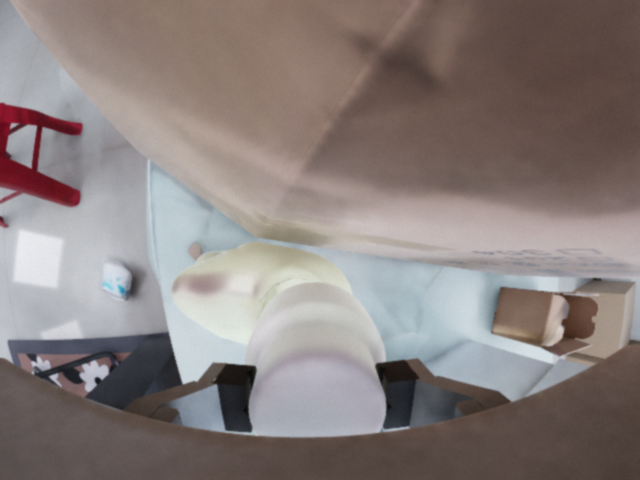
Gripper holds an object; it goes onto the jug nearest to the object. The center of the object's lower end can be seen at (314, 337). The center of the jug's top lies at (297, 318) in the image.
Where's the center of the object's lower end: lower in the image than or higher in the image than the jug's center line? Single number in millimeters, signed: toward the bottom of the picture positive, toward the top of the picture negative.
1.0
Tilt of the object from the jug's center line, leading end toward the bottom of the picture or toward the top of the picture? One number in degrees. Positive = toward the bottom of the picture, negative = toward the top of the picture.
-2.9
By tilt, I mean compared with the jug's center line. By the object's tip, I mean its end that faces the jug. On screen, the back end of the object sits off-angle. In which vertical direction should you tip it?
Up
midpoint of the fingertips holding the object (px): (316, 382)
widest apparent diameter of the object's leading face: 114 px
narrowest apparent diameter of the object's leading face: 104 px
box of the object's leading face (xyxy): [257, 281, 371, 386]
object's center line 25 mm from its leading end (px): (315, 358)
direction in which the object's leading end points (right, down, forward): [-0.03, 0.00, 1.00]
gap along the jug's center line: 39.8 mm
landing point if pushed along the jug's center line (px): (298, 319)
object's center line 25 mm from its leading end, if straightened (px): (329, 355)
